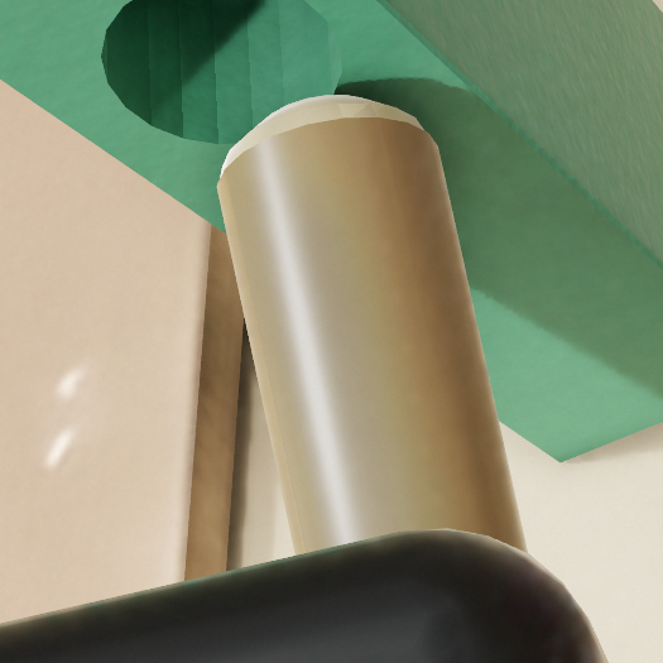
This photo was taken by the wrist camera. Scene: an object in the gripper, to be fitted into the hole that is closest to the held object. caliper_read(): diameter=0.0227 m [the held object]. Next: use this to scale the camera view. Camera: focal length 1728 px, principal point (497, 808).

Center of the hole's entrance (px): (223, 64)
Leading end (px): (317, 122)
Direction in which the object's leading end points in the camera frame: [-0.21, -0.97, 0.06]
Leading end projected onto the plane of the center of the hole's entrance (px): (315, 98)
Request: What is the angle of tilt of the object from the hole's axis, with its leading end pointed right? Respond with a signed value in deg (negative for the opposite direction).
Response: -9
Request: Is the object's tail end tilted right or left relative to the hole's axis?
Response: Right
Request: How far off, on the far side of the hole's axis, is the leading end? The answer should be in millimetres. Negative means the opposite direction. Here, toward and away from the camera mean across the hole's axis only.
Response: 5.0
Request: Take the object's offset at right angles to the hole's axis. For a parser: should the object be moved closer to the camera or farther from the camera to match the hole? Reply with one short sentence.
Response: It should be moved closer to the camera.
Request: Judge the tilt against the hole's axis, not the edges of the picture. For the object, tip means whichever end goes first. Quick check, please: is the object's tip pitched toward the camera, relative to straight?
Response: Yes
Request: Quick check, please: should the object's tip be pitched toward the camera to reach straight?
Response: No
